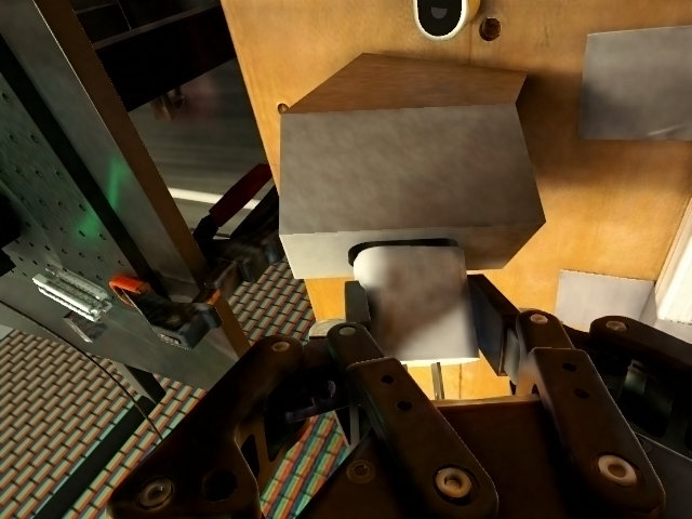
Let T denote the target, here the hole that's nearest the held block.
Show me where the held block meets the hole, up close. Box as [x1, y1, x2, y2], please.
[260, 190, 530, 460]
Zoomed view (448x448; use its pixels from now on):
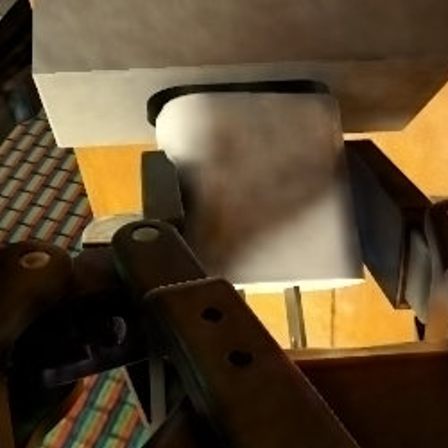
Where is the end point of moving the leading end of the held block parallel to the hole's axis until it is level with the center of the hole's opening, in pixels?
(244, 106)
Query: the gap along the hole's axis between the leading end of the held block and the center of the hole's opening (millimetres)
1.5
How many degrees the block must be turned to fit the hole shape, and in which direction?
10° counterclockwise
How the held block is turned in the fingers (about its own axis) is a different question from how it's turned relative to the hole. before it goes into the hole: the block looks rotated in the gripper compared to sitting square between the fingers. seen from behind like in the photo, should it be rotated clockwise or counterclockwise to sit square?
counterclockwise
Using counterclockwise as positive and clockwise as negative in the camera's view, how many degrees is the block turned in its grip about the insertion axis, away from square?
-10°
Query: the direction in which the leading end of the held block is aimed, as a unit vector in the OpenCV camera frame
[-0.06, -0.95, 0.32]
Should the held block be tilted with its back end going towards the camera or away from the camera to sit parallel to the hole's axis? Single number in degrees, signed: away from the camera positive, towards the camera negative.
-4
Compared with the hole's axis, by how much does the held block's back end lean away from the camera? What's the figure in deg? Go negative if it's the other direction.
4
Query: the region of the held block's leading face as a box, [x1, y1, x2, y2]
[155, 92, 336, 129]
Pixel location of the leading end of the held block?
(244, 112)
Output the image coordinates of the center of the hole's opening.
(235, 107)
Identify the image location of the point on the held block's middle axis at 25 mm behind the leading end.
(256, 215)
